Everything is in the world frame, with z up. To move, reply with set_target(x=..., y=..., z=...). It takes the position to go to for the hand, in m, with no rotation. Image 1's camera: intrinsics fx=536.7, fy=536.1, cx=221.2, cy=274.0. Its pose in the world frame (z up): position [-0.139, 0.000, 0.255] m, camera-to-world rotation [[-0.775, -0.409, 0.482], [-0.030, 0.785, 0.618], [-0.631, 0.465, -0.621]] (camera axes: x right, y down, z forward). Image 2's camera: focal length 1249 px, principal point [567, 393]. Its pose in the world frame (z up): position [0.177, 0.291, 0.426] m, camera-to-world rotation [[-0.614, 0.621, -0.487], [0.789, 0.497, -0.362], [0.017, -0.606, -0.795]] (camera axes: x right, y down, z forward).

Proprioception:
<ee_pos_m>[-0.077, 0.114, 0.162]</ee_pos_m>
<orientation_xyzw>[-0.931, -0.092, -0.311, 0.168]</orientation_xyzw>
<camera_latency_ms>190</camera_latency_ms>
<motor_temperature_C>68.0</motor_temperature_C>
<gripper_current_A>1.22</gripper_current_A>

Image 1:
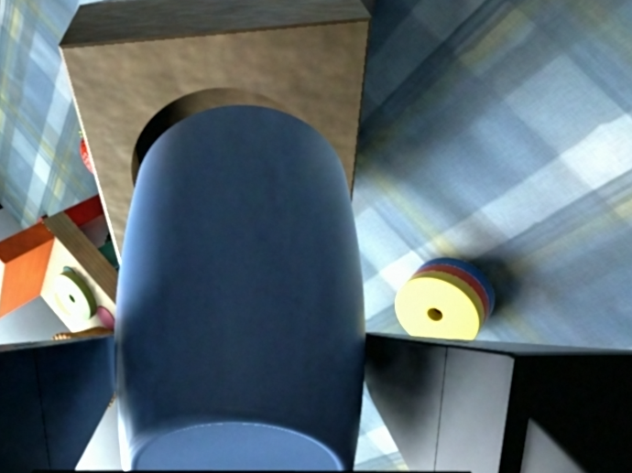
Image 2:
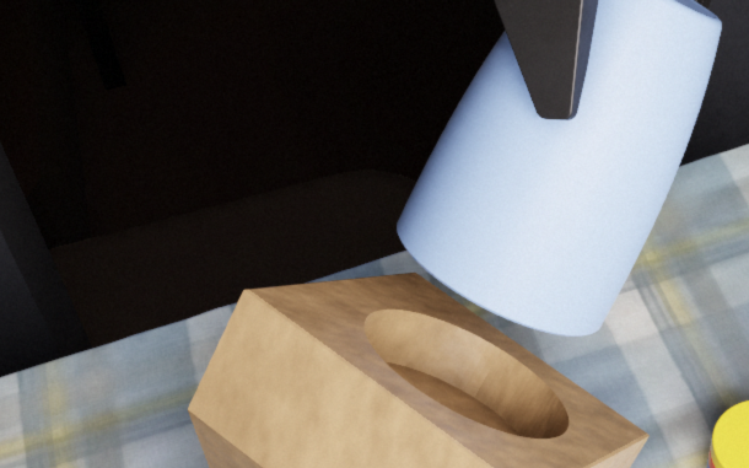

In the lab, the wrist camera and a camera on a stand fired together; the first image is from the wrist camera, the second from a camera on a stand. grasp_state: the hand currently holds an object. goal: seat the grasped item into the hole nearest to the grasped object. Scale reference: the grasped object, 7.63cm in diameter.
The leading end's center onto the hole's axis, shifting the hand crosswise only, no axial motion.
set_target(x=-0.072, y=0.124, z=0.165)

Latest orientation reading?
[-0.931, -0.092, -0.311, 0.168]

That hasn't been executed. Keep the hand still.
set_target(x=-0.077, y=0.114, z=0.162)
